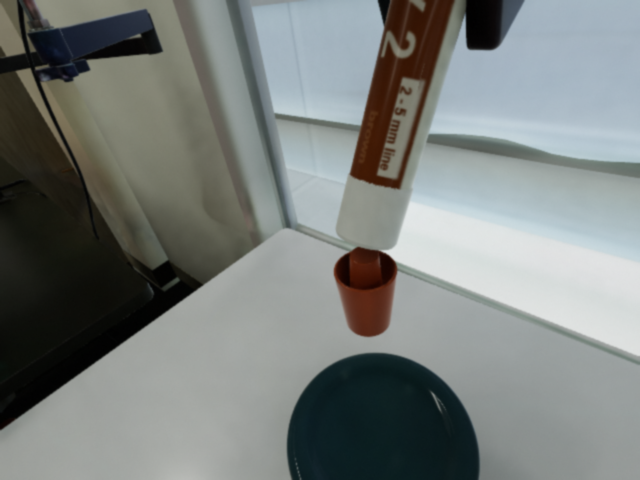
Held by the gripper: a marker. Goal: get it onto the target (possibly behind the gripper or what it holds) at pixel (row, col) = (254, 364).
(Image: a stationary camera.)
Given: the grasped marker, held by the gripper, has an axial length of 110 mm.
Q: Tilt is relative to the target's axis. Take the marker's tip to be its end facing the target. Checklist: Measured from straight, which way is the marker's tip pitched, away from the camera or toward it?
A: The tip is pitched 18° toward the camera.

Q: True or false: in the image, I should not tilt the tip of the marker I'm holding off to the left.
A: True

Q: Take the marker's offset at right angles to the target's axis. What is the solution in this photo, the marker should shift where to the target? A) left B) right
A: A

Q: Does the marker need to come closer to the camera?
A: Yes.

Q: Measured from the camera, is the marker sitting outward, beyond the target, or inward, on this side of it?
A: Outward
